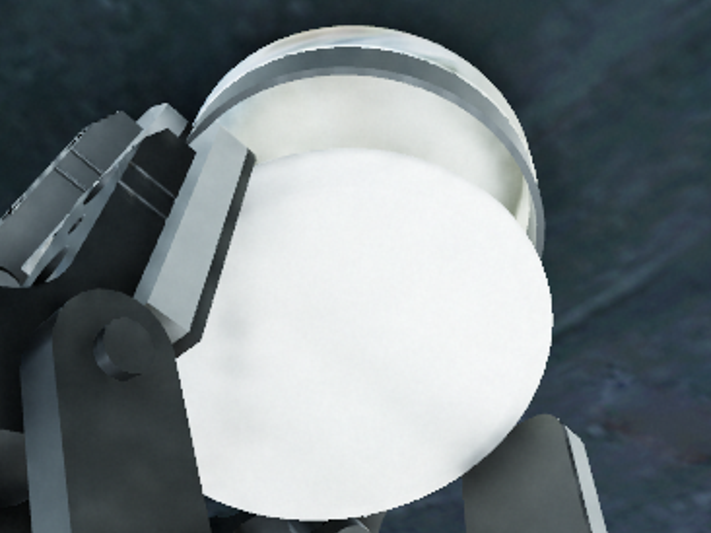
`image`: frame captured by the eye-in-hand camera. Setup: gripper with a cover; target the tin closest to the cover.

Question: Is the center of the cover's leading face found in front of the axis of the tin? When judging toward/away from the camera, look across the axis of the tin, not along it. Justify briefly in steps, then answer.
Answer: Leading end at (337, 348), tin at (350, 242)
Gap along the axis ≈ 22.4 mm
Pushed straight on, it lands at (347, 263)
Its miss has a component of 21.2 px away from the viewer
Scale that way ≈ 4.04 px/mm
Offset = 21.2 / 4.04 = 5.2 mm
So: No

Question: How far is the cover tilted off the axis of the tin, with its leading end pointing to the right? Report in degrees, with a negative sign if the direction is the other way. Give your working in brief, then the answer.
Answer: Leading end at (337, 348)
10 mm back along its center line: (344, 388)
If it were straight, that would be at (332, 395)
The difference has a component of 11.4 px to the right
At about 6.39 px/mm, that's 11.4 / 6.39 = 1.8 mm
Its rear end leans asin(1.8 / 10) = 10° that way, so its leading end points to the left
So: -10

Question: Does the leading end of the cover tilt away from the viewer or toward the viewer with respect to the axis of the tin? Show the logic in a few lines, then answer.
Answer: Leading end at (337, 348)
10 mm back along its center line: (344, 388)
If it were straight, that would be at (332, 395)
The difference has a component of 7.2 px toward the viewer
At about 4.37 px/mm, that's 7.2 / 4.37 = 1.6 mm
Its rear end leans asin(1.6 / 10) = 9° that way, so its leading end points away from the viewer
So: Away

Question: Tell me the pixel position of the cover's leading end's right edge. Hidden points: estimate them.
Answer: (543, 350)

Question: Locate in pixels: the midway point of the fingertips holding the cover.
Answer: (374, 317)

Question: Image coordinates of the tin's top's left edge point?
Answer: (162, 219)

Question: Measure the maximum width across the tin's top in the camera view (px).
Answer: 380 px

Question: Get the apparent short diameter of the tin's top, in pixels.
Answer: 306 px

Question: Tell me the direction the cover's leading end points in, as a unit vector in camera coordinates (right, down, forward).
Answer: [-0.12, -0.37, 0.92]

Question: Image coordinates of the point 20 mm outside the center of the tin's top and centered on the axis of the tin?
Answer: (342, 315)

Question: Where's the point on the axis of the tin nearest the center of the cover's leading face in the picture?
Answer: (341, 325)
